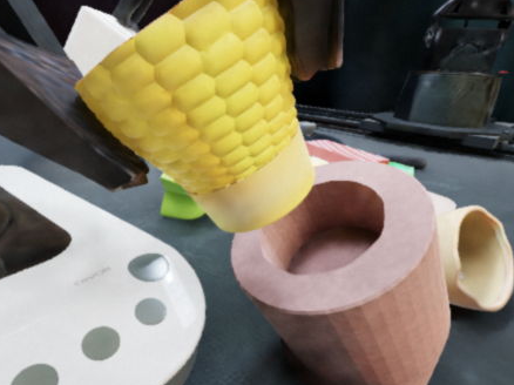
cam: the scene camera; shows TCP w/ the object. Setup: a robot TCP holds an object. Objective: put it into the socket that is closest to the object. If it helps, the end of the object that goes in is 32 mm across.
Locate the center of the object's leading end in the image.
(263, 195)
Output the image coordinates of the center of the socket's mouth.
(317, 222)
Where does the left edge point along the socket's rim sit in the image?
(260, 249)
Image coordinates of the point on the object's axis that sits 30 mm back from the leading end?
(192, 76)
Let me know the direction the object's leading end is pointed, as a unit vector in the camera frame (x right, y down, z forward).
[0.50, 0.74, 0.46]
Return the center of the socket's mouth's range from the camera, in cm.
8.3 cm
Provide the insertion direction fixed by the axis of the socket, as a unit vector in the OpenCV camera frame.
[0.47, 0.70, 0.54]
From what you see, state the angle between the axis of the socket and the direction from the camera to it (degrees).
47.8°
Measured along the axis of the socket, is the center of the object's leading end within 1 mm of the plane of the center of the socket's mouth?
No
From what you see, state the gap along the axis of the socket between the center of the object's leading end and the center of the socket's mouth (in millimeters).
15.9 mm
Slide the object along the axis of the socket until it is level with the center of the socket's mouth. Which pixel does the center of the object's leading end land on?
(288, 238)
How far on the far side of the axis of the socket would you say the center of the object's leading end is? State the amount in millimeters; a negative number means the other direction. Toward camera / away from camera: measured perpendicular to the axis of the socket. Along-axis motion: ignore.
-0.8
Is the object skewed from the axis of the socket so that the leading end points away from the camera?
No
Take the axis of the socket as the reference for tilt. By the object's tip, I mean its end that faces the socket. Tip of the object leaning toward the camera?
Yes
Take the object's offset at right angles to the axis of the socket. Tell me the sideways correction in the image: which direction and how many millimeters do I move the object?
Right, 8.6 mm
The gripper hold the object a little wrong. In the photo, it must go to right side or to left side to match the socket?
Right side
